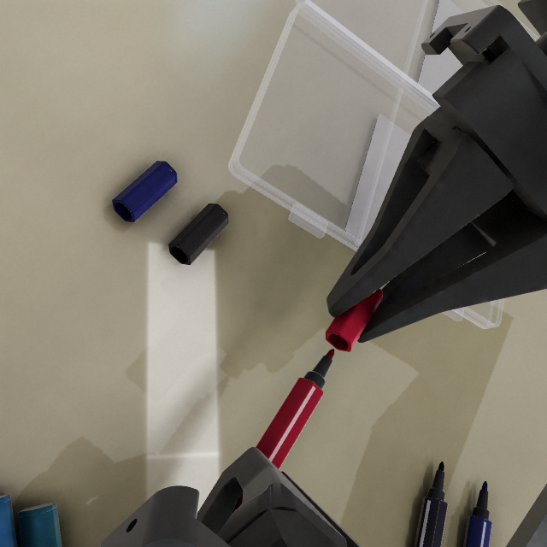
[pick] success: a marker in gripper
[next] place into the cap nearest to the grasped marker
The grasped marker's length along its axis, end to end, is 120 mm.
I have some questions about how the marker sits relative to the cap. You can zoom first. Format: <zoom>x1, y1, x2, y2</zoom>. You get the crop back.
<zoom>260, 310, 370, 420</zoom>
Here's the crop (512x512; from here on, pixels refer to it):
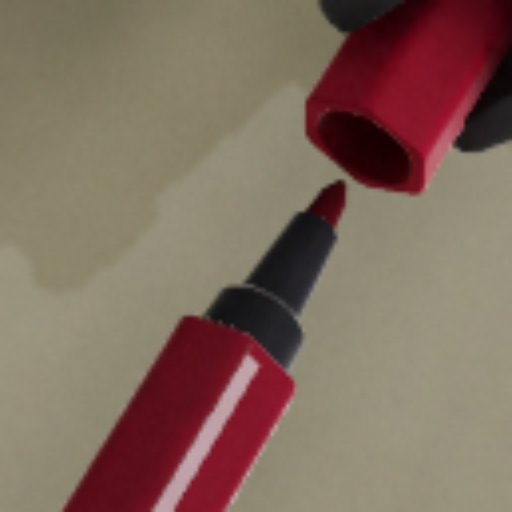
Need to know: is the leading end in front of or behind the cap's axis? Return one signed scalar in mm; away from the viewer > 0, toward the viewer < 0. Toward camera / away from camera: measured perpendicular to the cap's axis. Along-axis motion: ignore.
1.7
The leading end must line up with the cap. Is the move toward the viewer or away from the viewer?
toward
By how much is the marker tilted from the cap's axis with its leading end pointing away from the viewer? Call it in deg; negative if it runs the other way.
1
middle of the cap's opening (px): (363, 148)
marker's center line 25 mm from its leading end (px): (186, 441)
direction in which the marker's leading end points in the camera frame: [0.51, -0.69, 0.51]
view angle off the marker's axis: 62°
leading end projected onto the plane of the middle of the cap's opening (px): (358, 157)
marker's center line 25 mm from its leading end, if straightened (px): (181, 441)
